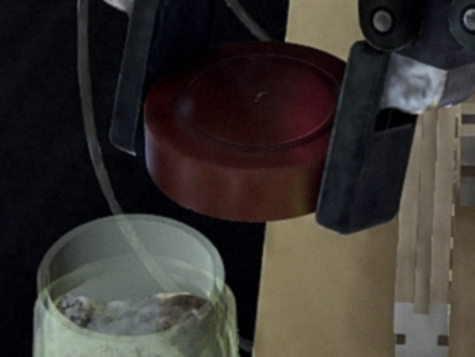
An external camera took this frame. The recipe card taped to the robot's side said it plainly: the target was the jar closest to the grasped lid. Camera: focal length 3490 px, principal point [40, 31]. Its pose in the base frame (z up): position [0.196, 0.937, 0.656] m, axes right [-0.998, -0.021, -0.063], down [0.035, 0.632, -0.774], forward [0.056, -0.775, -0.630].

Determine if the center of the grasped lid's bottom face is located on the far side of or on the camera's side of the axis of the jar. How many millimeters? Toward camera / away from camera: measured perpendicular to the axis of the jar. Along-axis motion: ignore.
camera's side, 3 mm

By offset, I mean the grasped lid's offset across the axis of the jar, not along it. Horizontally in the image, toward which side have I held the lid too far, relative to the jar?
The right.

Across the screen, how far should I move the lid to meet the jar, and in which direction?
27 mm to the left

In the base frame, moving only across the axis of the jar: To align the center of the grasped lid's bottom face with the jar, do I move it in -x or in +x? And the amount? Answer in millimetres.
+x, 27 mm

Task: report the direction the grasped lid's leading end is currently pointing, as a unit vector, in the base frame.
[0.01, 0.10, -1.00]

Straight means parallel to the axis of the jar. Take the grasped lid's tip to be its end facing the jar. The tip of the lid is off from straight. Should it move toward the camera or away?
away

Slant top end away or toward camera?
toward

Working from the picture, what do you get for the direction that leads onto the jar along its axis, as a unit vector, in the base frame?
[0.00, 0.00, -1.00]

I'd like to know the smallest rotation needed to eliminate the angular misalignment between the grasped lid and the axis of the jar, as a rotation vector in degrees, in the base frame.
[-6, 1, 0]
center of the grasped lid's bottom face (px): [259, 154]
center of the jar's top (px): [130, 277]
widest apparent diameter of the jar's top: 188 px
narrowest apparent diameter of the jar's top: 129 px
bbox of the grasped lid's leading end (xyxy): [146, 90, 373, 222]
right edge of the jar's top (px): [225, 272]
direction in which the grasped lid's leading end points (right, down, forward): [0.05, 0.83, 0.55]
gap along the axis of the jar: 34 mm
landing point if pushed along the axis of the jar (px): [263, 280]
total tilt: 6°
